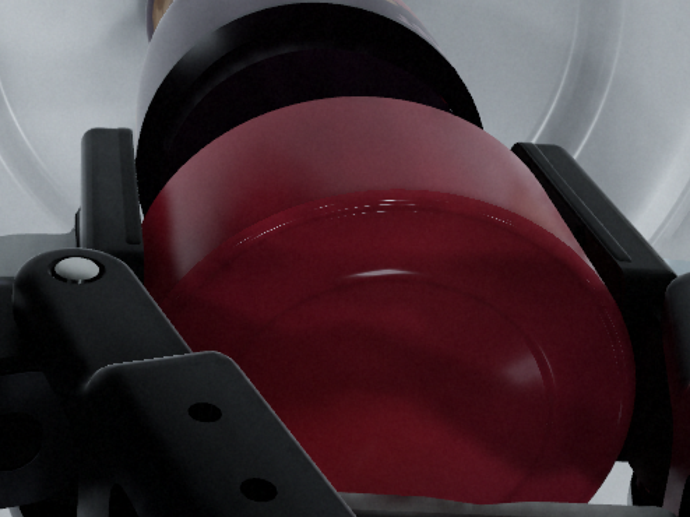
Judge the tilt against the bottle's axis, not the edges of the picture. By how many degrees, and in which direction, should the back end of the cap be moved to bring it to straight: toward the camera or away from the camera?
9°, toward the camera
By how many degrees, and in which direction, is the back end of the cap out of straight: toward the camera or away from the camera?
9°, away from the camera
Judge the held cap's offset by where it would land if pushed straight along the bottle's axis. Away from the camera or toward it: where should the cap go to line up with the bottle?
Toward it
